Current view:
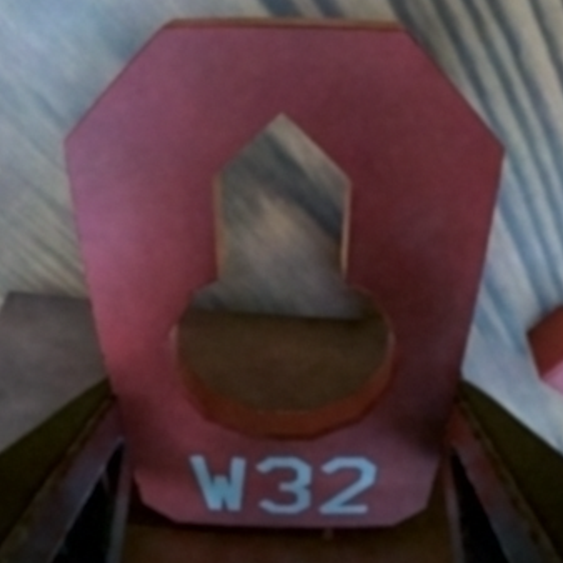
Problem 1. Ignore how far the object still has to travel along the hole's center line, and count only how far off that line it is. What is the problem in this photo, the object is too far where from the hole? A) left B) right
B
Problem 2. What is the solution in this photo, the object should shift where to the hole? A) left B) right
A
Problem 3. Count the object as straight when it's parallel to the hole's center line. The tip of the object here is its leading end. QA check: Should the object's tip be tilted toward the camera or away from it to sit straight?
The tip should be tilted 8° away from the camera.
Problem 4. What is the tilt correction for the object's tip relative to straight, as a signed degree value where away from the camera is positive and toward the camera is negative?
+8°
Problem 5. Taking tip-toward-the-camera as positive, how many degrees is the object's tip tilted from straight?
8 degrees
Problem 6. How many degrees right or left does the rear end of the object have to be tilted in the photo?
4° right.
